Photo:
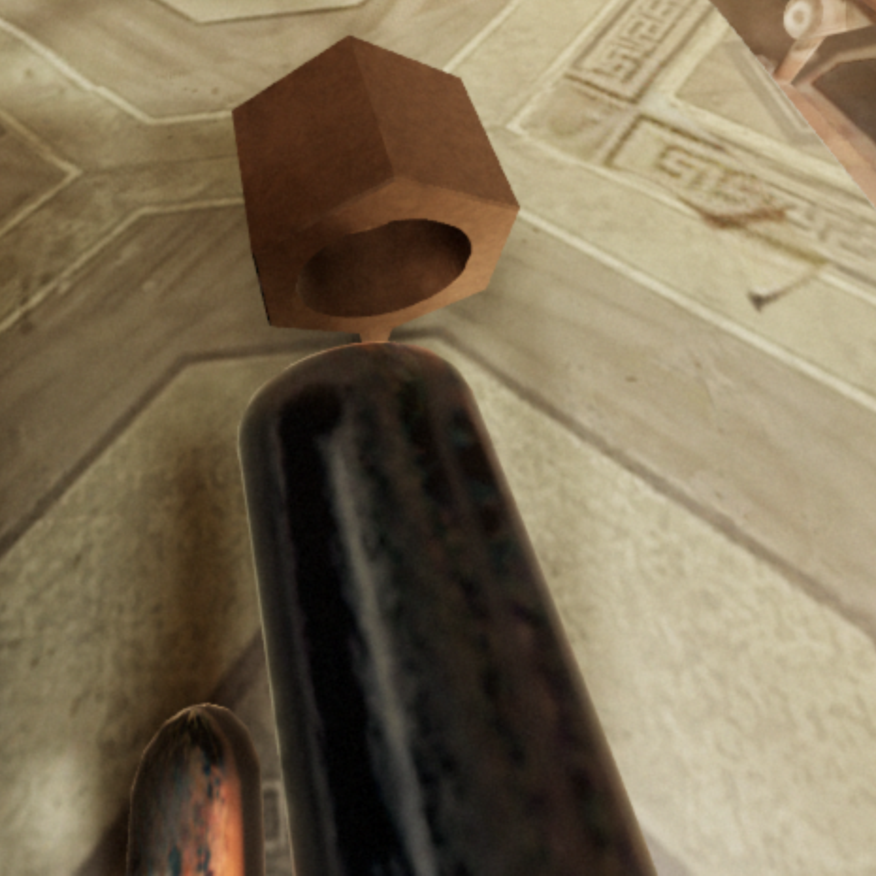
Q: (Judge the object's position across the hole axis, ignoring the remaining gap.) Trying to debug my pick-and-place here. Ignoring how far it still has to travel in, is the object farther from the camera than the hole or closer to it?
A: Closer
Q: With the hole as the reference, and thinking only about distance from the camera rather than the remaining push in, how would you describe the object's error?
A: Closer to the camera than the target
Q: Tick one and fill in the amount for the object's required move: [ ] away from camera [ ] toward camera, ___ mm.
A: Away from camera, 18.3 mm
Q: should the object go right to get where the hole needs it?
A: yes
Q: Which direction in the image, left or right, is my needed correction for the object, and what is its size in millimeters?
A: Right, 9.3 mm
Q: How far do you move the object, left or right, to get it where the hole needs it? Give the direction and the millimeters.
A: 9.3 mm right
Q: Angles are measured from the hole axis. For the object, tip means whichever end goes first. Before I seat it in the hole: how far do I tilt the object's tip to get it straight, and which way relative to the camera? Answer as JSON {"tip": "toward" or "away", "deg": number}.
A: {"tip": "toward", "deg": 2}
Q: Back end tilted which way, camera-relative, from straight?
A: Toward the camera.
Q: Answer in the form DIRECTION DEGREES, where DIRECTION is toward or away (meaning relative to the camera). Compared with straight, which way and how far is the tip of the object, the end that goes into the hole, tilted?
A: away 2
